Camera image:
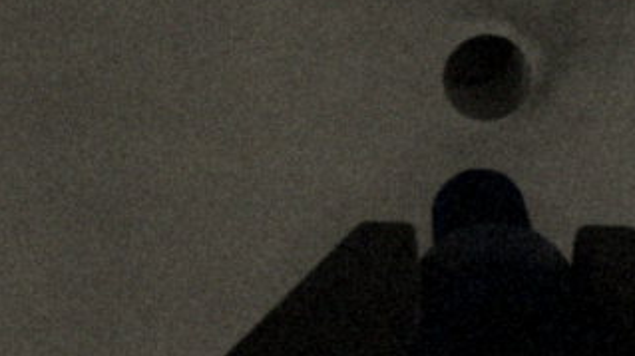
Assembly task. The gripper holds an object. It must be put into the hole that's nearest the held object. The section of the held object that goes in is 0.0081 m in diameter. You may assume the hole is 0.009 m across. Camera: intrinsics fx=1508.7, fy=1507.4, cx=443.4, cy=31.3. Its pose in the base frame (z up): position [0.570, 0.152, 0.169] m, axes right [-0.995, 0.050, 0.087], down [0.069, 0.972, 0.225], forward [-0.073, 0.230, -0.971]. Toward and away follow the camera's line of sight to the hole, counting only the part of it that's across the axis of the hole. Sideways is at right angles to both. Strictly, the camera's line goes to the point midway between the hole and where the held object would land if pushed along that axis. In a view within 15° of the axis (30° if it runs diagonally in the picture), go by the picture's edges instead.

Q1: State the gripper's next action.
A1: Tilt the object's tail end 3 degrees right, pivoting on its leading end. Move the object 5 mm right and 4 mm closer to the camera. Then guide it straight in.
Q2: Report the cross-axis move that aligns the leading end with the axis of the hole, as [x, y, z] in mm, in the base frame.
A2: [-4.0, -5.0, 0.0]
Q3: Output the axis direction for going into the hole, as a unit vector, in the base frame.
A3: [0.00, 0.00, -1.00]
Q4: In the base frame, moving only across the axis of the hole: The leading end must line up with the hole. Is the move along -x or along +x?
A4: -x
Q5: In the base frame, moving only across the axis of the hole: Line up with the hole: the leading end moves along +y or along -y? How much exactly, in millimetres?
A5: -y, 5 mm
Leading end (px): [478, 211]
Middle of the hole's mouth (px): [487, 78]
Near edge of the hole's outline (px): [472, 38]
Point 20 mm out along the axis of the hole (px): [513, 134]
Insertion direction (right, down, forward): [-0.09, -0.22, 0.97]
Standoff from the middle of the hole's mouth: 26 mm
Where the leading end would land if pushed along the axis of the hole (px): [451, 127]
